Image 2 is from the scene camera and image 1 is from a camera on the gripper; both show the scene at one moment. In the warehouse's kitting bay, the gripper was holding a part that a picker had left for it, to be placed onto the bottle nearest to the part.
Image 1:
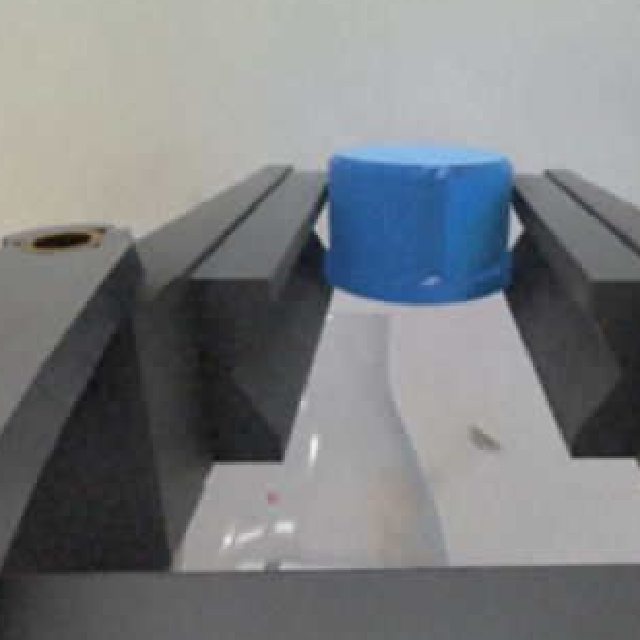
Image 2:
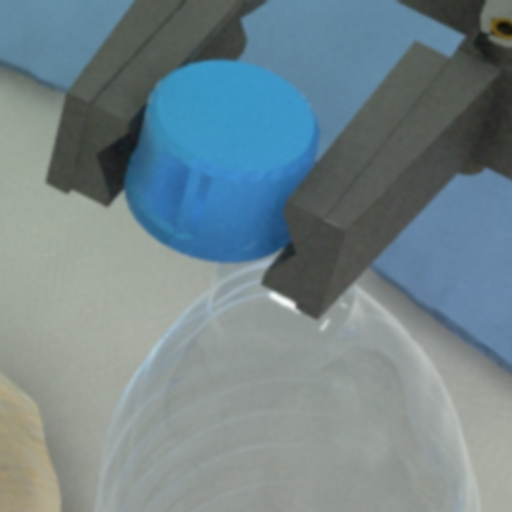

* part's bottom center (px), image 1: (418, 271)
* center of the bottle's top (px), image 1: (321, 310)
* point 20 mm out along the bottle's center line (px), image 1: (329, 203)
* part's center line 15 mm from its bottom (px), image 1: (420, 187)
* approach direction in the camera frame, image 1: [-0.07, 1.00, -0.01]
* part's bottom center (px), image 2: (214, 197)
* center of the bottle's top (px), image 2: (282, 287)
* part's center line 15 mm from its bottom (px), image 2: (229, 138)
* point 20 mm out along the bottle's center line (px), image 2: (281, 231)
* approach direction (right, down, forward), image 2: [-0.04, 0.49, 0.87]
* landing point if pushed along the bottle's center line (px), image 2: (215, 221)
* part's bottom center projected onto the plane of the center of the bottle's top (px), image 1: (415, 319)
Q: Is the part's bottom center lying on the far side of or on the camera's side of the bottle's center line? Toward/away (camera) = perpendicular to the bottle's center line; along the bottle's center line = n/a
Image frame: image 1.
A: camera's side
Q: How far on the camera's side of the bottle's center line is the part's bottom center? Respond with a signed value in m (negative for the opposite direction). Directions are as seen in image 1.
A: 0.007
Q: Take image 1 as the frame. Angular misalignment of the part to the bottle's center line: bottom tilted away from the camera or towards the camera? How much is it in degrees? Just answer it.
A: 19° away
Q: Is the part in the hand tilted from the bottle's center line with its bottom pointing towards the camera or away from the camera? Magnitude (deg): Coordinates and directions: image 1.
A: 19° away
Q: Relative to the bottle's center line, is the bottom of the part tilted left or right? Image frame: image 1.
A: right
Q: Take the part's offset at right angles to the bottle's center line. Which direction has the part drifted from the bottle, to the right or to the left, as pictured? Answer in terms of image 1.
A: It has drifted to the right.
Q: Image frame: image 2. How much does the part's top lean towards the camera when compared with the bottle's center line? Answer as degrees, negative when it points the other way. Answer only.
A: -15
